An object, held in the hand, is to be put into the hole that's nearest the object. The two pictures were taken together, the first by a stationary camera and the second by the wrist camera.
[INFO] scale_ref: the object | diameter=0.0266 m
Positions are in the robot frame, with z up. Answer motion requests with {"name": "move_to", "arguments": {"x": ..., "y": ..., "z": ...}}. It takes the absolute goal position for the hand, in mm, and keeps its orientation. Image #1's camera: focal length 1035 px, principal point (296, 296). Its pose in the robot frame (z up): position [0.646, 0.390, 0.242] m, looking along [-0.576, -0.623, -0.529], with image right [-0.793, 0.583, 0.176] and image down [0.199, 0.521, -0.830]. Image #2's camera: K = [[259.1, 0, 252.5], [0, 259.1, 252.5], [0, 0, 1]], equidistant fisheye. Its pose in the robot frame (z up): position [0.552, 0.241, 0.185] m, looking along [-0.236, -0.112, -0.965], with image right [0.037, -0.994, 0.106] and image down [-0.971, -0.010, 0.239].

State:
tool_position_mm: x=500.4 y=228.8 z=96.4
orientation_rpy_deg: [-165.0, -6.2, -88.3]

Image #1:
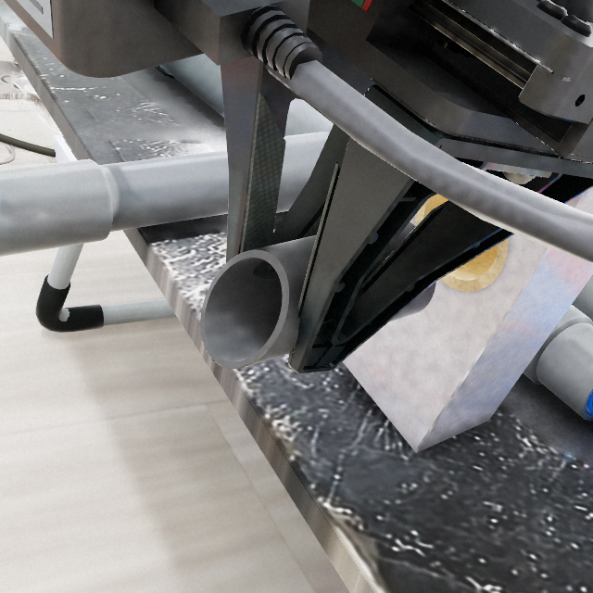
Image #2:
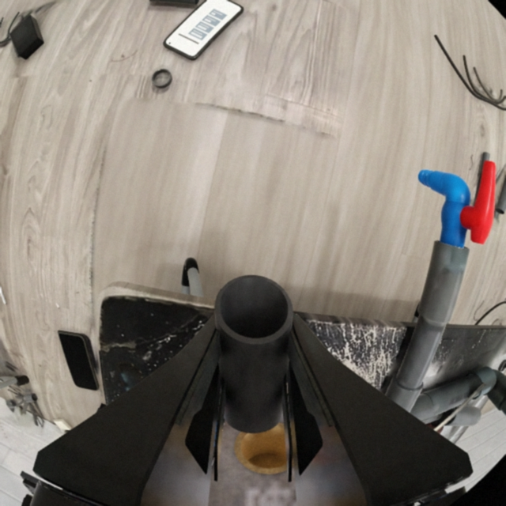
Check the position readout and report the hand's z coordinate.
96.4

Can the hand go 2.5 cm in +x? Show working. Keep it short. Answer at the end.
Now at x=500.4 y=228.8 z=96.4
Move by x=25.0 y=0.0 z=0.0
x: 500.4 + 25.0 = 525.4
y: 228.8 + 0.0 = 228.8
z: 96.4 + 0.0 = 96.4
Answer: {"name": "move_to", "arguments": {"x": 525.4, "y": 228.8, "z": 96.4}}
